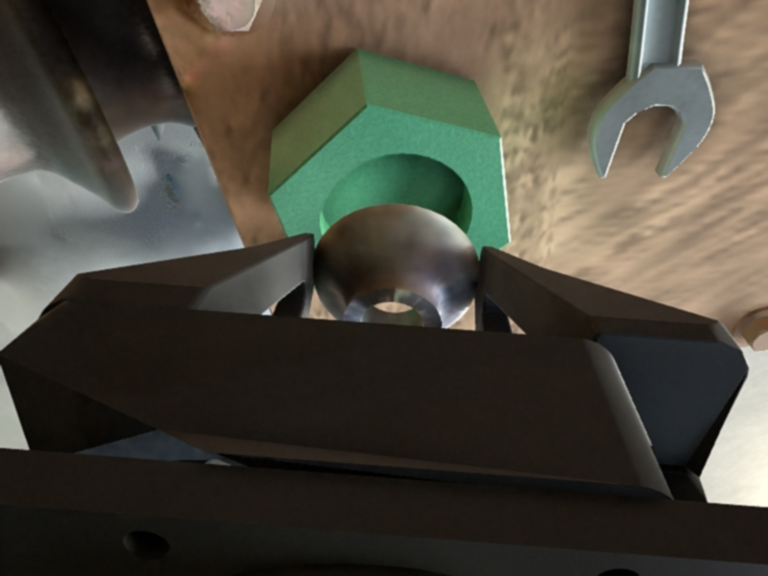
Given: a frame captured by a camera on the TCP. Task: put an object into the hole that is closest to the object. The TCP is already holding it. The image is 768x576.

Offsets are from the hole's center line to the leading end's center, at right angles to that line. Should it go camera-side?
No.
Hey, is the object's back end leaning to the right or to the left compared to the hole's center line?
Left
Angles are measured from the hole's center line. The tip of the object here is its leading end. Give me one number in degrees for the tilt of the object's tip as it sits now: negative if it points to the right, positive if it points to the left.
-9°
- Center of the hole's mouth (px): (396, 220)
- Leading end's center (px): (395, 267)
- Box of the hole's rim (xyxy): [320, 153, 472, 276]
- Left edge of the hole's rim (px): (321, 234)
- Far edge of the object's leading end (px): (406, 322)
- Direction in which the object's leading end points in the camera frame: [0.06, -0.69, 0.72]
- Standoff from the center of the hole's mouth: 24 mm
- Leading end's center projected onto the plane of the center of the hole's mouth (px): (386, 212)
